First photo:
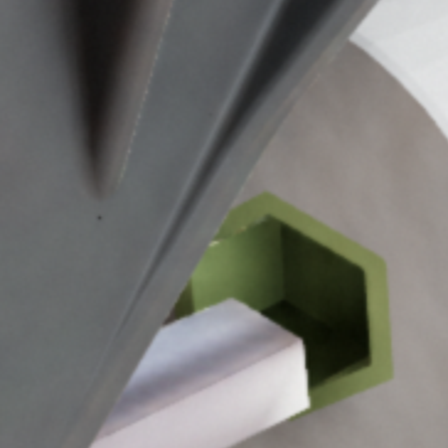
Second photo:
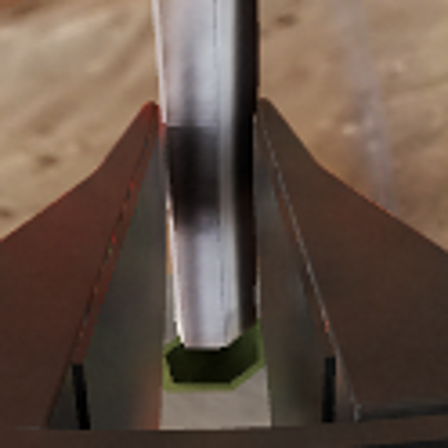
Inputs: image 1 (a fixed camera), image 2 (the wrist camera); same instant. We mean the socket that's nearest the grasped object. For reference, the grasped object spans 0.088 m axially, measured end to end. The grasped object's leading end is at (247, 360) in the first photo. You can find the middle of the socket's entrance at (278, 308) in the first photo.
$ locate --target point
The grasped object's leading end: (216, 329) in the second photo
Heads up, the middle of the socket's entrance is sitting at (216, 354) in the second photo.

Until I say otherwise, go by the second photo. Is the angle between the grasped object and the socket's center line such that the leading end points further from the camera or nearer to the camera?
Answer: further
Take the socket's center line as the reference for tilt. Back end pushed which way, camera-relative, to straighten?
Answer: Away from the camera.
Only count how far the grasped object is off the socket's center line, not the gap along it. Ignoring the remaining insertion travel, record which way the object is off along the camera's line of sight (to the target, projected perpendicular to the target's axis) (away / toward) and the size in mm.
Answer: Away, 3.4 mm
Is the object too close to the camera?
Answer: No.
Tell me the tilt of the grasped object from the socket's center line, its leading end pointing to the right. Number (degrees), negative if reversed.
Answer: 0
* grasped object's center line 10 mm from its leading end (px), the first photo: (152, 403)
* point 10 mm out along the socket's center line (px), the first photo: (182, 357)
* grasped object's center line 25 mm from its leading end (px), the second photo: (211, 225)
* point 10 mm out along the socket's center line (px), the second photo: (215, 313)
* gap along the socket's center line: 2.8 mm
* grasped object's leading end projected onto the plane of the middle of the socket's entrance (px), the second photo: (216, 340)
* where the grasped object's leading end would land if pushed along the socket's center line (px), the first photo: (273, 347)
